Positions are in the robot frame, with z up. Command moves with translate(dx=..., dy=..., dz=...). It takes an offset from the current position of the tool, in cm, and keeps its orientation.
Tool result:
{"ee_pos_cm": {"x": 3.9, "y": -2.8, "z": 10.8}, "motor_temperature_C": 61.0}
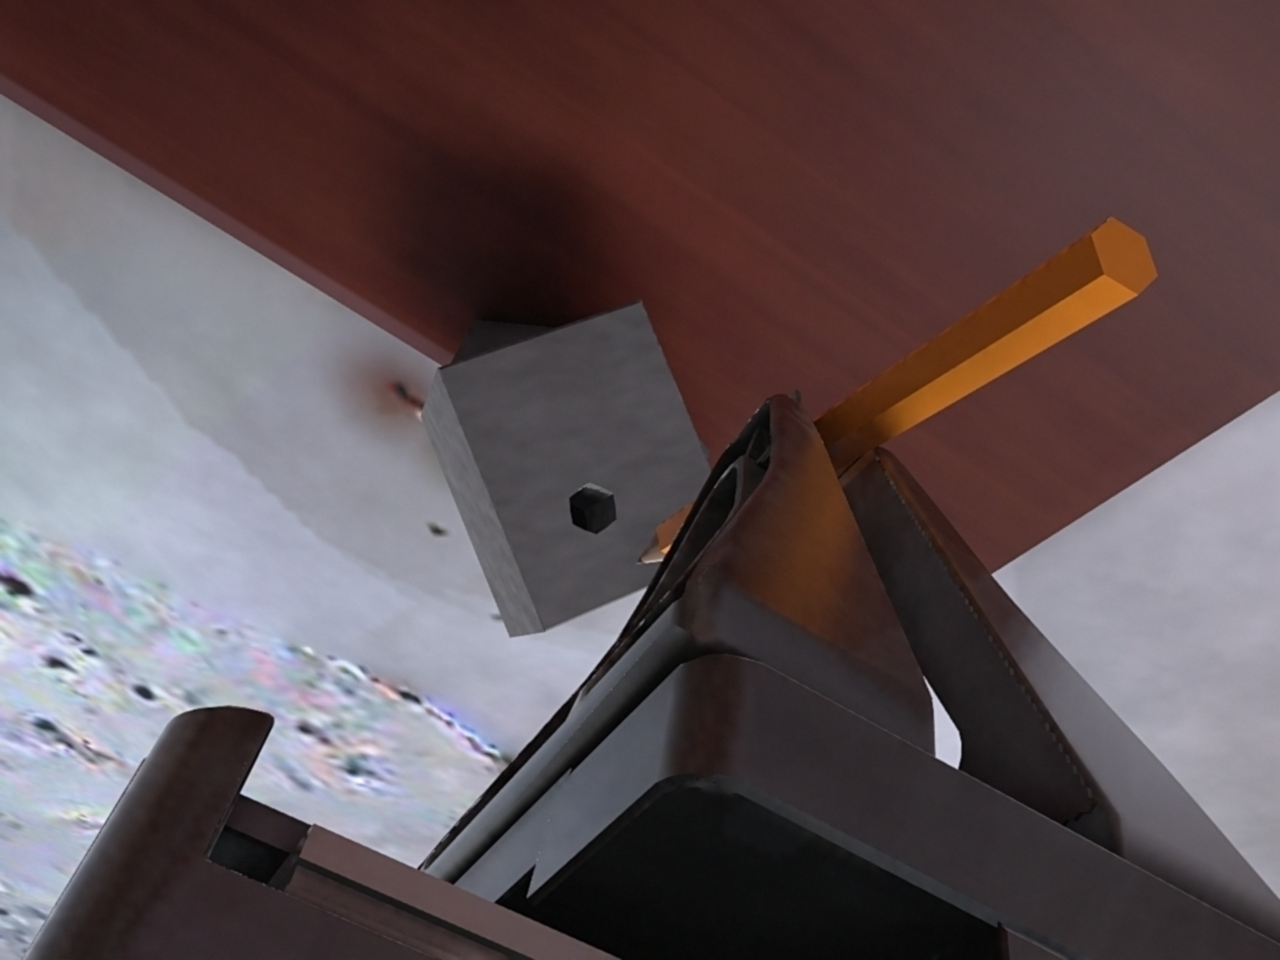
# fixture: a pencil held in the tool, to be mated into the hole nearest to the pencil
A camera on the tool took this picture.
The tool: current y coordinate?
-2.8 cm
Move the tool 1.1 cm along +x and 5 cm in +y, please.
translate(dx=1.1, dy=5.0, dz=0.0)
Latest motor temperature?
61.0 C
